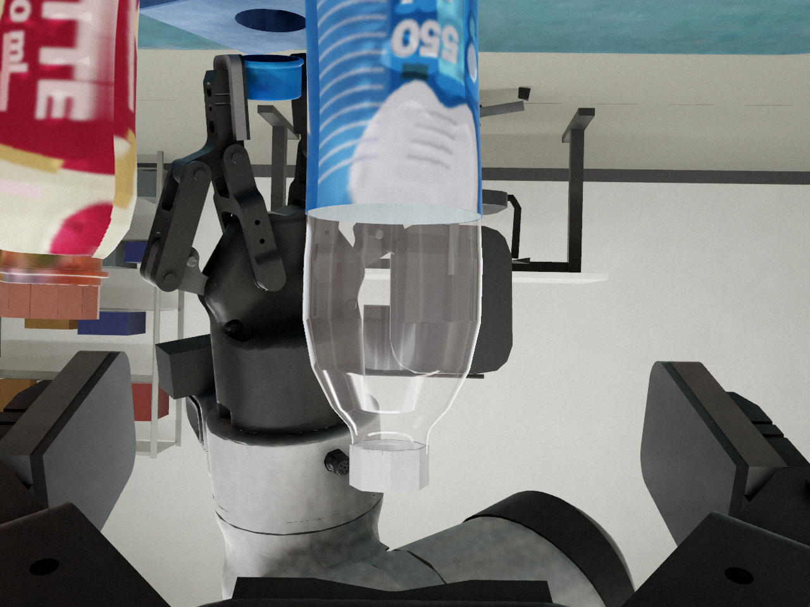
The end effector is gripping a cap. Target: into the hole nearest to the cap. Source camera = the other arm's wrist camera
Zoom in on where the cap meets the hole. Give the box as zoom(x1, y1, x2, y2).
zoom(170, 0, 330, 160)
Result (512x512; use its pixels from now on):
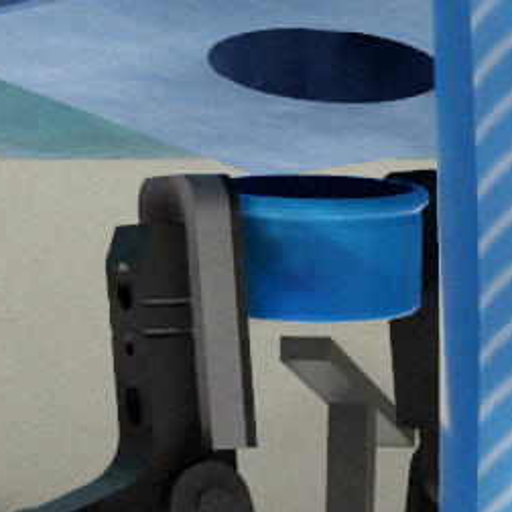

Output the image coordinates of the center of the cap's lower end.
(315, 184)

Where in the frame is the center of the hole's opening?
(327, 67)

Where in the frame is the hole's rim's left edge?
(205, 58)

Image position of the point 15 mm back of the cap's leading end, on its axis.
(316, 290)

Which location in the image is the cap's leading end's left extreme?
(198, 181)

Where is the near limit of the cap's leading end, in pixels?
(316, 195)

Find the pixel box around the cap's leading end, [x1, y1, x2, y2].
[200, 173, 428, 196]

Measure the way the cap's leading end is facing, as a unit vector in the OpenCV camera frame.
[0.04, -0.94, -0.35]

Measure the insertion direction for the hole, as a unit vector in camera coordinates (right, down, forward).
[0.02, -1.00, 0.00]

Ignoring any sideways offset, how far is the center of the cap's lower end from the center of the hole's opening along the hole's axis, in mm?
16.2 mm

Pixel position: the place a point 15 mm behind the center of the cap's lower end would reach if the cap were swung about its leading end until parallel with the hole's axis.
(312, 288)

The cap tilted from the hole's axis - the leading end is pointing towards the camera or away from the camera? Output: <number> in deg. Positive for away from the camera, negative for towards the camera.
-20

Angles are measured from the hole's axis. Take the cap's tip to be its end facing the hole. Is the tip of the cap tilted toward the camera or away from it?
toward

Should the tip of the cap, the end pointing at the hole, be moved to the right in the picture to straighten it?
Yes

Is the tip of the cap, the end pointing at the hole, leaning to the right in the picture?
No

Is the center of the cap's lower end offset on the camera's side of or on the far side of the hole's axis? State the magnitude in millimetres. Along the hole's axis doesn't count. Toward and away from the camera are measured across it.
Far side, 2.5 mm

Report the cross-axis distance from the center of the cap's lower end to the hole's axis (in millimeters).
2.8 mm
